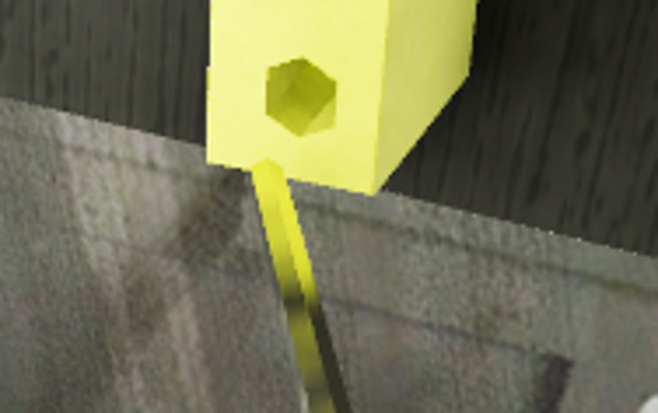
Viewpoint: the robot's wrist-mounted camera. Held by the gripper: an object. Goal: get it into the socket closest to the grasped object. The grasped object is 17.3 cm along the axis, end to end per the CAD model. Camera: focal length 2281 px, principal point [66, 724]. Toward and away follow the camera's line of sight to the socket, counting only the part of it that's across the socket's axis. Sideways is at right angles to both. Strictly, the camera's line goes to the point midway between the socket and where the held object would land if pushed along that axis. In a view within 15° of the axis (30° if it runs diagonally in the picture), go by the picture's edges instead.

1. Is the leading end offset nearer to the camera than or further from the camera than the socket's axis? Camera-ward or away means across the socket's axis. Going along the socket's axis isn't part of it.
further
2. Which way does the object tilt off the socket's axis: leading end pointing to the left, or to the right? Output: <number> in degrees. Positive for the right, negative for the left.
-15
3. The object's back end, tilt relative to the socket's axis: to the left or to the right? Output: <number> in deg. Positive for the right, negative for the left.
15
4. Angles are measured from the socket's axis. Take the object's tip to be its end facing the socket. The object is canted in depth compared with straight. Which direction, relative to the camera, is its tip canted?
Away from the camera
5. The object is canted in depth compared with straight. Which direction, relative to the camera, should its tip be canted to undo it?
Toward the camera
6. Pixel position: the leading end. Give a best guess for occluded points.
[265, 173]
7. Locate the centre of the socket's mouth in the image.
[300, 97]
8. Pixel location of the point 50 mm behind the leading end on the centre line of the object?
[297, 325]
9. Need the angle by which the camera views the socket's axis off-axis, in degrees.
31 degrees
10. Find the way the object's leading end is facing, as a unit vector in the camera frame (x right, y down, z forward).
[0.00, -0.53, 0.85]
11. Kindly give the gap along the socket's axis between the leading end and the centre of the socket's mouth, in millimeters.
5.9 mm
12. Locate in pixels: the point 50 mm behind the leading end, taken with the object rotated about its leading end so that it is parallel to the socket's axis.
[101, 361]
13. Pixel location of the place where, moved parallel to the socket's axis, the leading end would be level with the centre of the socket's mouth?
[281, 154]
